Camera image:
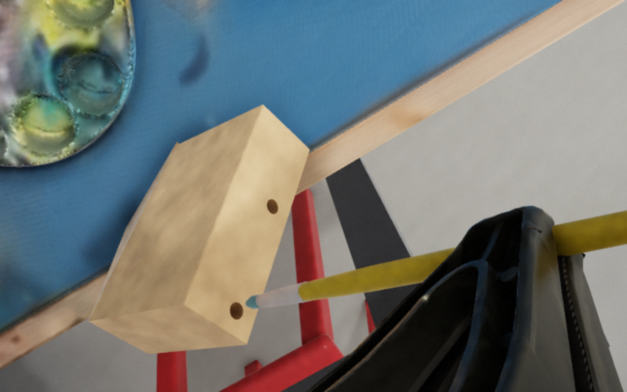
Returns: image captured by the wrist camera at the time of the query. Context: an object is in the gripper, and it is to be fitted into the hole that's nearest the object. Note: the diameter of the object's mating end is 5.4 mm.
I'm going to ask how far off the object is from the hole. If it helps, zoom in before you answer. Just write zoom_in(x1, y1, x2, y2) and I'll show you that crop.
zoom_in(180, 220, 350, 390)
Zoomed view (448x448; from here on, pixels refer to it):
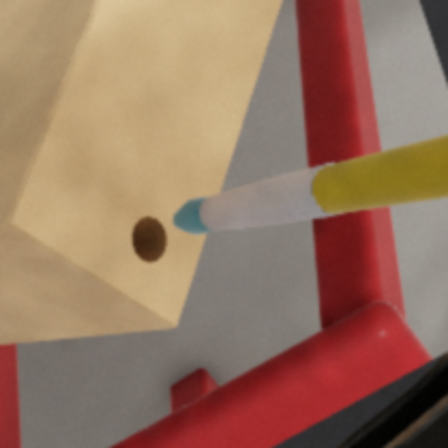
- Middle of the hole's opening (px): x=149, y=239
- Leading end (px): x=179, y=220
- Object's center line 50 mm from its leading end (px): x=361, y=183
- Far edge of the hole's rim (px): x=166, y=236
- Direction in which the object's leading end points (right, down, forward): [-0.46, 0.23, 0.86]
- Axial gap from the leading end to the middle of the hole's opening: 11.3 mm
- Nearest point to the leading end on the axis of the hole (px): x=206, y=230
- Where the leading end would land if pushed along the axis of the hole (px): x=123, y=229
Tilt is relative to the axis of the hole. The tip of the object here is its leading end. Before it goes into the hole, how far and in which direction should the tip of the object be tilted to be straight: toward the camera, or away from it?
20° toward the camera
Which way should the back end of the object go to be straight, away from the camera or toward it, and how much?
Away from the camera, 20 degrees.
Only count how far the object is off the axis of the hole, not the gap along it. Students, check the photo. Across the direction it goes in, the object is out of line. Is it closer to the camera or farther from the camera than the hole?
Closer
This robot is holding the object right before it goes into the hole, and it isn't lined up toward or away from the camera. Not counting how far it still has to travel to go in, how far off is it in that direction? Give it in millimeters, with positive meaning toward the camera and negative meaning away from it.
+4.4 mm
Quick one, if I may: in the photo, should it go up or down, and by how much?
Down, 1.9 mm
